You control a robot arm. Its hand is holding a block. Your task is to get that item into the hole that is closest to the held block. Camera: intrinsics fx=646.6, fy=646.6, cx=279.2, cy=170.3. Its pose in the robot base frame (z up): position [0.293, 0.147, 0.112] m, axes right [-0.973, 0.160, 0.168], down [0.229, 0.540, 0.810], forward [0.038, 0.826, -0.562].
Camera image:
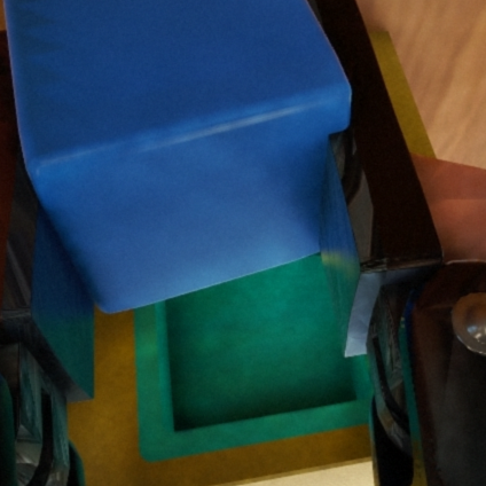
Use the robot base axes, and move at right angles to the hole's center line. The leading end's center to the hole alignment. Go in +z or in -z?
+z
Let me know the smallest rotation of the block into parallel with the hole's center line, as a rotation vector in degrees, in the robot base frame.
[-1, 0, 0]
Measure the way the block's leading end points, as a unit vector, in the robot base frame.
[0.17, 0.99, 0.03]
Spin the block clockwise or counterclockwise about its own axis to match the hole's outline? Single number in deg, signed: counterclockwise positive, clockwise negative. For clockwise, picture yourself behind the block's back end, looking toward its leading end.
-9
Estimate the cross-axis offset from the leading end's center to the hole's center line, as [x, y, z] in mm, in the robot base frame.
[-7.0, 1.2, 4.7]
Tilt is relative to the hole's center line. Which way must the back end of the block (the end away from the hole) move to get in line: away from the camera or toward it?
Toward it
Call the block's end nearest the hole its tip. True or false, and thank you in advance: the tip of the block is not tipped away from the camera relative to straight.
True
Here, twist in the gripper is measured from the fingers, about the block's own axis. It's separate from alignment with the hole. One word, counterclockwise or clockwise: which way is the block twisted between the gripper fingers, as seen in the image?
counterclockwise
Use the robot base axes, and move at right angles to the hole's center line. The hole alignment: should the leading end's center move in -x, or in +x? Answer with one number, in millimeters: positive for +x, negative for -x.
-7.0
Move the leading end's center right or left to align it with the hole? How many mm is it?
7.1 mm right
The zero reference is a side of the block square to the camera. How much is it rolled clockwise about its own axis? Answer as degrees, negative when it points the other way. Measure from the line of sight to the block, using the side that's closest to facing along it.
-5
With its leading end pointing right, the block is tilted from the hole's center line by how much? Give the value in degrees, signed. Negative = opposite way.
0
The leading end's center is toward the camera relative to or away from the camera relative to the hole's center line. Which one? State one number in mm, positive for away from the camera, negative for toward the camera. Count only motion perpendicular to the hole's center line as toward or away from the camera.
4.7
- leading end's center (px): (191, 189)
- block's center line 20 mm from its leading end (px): (172, 88)
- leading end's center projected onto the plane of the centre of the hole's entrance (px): (211, 294)
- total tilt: 2°
